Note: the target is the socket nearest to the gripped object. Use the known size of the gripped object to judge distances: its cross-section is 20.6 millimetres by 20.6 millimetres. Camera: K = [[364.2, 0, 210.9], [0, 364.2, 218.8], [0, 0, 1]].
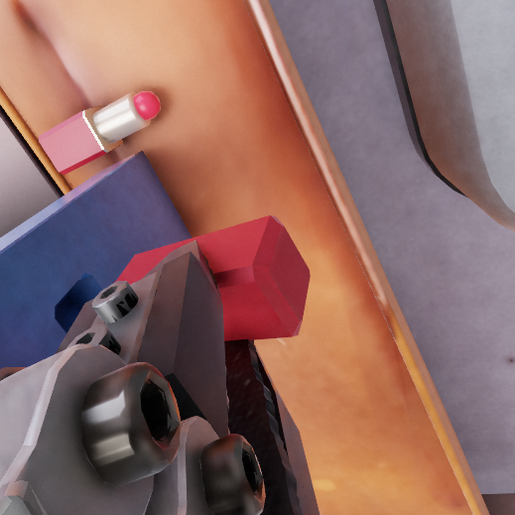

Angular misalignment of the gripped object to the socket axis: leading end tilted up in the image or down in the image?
Up
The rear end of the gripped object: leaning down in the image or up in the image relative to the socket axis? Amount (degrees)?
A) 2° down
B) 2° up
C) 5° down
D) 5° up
C
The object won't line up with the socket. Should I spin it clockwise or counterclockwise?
Spin it 7° clockwise.
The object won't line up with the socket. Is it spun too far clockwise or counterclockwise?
It's spun 7° too far counterclockwise.
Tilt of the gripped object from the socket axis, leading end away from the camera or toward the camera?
Away
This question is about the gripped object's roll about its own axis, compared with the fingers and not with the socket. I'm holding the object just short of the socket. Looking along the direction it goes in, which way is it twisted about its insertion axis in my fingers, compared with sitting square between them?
Counterclockwise
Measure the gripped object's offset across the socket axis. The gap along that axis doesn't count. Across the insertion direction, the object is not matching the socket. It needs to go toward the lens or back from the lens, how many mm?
Back from the lens, 0.7 mm.
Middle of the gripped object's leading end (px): (142, 300)
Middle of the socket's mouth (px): (90, 315)
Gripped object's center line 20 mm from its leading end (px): (196, 289)
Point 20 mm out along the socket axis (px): (143, 298)
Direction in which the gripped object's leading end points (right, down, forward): [-0.79, 0.25, 0.56]
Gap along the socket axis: 20.2 mm
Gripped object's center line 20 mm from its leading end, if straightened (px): (203, 280)
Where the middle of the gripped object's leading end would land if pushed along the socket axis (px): (89, 317)
